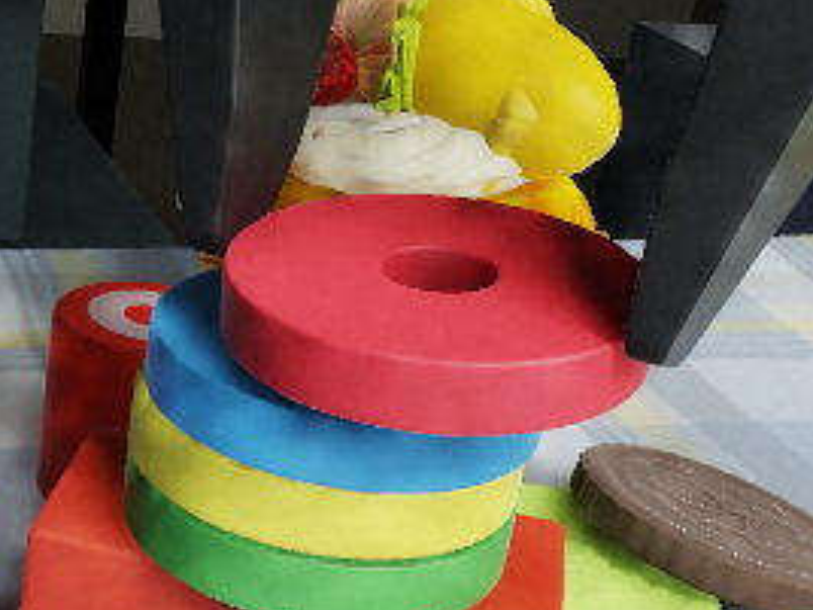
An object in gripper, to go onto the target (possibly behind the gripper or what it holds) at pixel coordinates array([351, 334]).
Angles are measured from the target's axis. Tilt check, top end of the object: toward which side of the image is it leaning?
Left

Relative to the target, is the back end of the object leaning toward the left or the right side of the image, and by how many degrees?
Toward the left side, 4 degrees

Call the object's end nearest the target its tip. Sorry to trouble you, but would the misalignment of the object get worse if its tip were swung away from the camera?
Yes

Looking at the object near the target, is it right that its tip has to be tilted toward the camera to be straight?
Yes

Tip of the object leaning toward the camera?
No

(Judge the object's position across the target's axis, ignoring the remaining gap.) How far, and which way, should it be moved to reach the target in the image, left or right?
8.3 mm left

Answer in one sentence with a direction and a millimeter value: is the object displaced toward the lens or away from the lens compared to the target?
It is displaced 6.8 mm toward the lens.
